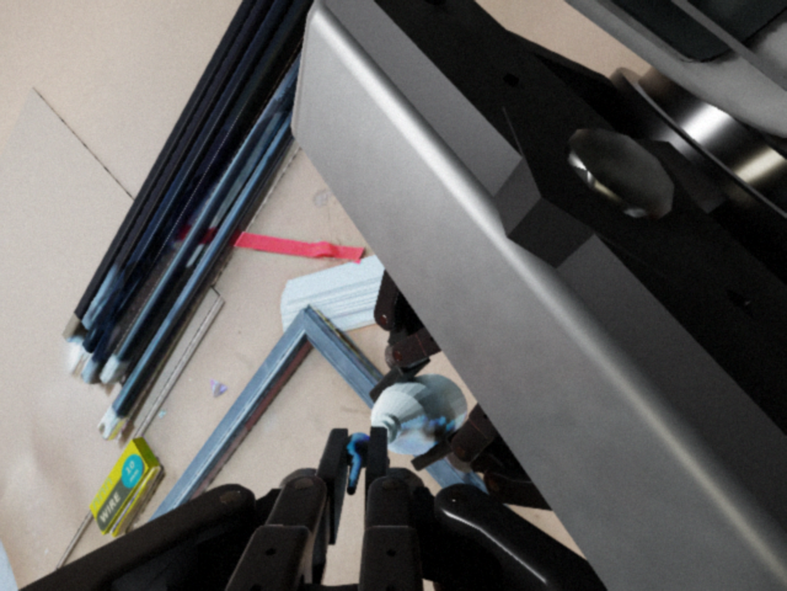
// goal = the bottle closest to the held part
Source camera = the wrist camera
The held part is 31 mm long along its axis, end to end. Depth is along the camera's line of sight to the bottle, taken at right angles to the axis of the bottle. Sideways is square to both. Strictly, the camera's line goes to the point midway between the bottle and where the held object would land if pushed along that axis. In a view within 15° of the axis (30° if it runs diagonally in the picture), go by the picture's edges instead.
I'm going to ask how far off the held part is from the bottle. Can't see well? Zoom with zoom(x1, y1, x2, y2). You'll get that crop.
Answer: zoom(260, 390, 420, 550)
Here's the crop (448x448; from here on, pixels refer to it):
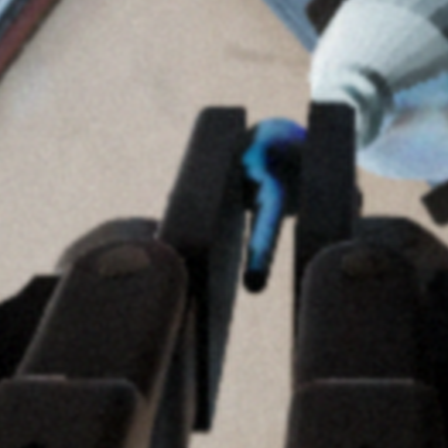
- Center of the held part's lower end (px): [277, 163]
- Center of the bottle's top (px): [334, 117]
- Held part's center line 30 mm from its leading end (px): [252, 270]
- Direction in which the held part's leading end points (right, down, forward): [0.01, -0.03, 1.00]
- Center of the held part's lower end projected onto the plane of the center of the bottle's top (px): [332, 132]
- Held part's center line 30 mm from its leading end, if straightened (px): [153, 231]

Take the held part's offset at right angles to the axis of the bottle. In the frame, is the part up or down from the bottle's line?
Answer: It's down from the line in the frame.

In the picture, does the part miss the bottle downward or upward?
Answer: It misses downward in the picture.

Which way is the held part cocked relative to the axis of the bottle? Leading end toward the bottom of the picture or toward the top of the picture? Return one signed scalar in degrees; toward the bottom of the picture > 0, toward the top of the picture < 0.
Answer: -18

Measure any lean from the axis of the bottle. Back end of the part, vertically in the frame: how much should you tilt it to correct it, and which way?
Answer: 18°, up

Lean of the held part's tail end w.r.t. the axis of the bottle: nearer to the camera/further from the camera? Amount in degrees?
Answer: Nearer, 18°

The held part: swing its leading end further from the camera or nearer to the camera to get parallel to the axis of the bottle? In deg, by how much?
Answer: Nearer, 18°

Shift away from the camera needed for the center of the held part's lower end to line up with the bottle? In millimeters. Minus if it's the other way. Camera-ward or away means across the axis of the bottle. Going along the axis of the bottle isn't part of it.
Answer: -2

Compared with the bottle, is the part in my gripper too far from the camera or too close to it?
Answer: It's too far from the camera.
